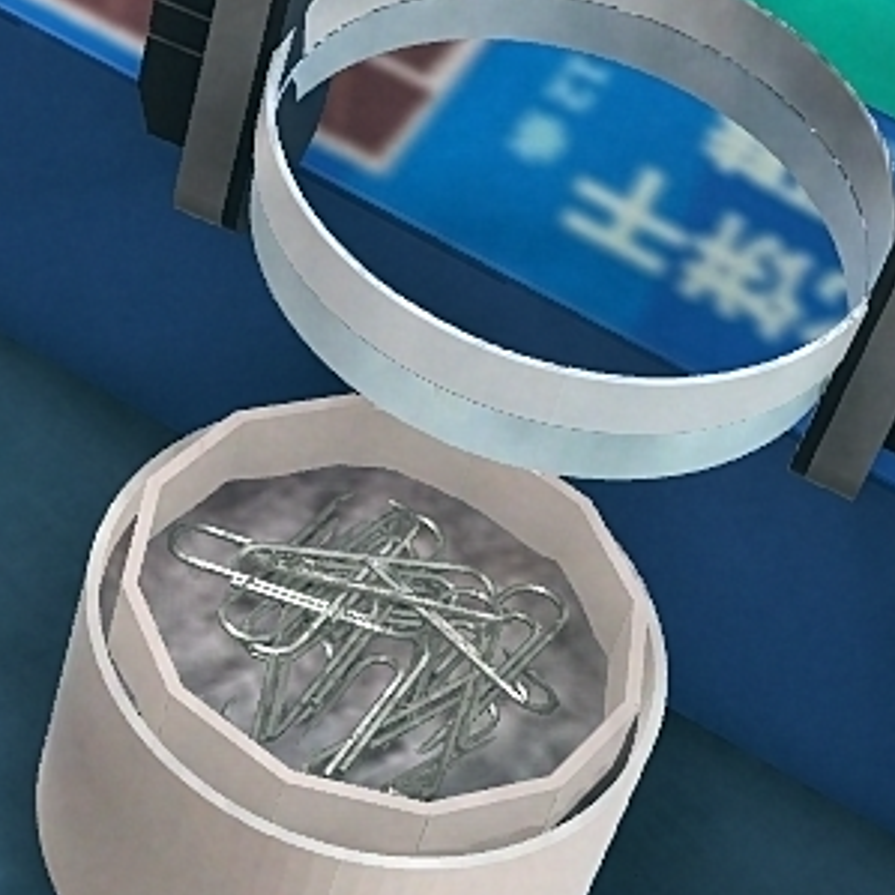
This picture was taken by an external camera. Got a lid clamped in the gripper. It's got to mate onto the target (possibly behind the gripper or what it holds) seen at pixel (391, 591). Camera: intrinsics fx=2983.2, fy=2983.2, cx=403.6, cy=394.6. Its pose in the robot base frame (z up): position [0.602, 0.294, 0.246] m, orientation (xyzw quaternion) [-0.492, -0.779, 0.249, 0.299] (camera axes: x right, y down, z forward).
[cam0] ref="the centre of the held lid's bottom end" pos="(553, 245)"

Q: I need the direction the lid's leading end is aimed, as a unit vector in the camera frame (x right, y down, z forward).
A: [-0.20, 0.66, 0.72]

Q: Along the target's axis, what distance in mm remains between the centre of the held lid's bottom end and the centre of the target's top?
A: 26.7 mm

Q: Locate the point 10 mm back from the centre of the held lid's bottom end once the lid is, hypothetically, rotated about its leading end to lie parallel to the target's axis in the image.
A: (581, 165)

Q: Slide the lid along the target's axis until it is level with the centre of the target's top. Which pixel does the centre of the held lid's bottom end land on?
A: (484, 438)

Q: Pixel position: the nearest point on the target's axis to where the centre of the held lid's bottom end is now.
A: (458, 396)

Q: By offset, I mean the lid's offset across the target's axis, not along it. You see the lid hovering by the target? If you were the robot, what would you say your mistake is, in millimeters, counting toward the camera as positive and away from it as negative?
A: -23.4 mm

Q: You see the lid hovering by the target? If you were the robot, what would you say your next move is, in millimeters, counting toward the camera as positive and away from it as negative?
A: +23.4 mm

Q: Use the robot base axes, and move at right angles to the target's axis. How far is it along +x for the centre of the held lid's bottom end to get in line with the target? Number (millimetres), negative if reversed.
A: 23.6

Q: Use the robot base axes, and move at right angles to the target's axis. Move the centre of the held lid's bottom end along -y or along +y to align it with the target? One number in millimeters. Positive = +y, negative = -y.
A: -1.3

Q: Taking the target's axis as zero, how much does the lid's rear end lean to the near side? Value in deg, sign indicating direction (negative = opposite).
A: 2

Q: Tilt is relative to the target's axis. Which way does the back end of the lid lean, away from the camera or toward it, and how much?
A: Toward the camera, 2 degrees.

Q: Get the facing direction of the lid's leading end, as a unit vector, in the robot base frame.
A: [-0.03, 0.01, -1.00]

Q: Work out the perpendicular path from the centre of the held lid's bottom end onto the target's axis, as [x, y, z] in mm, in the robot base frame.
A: [23.6, -1.3, 0.0]
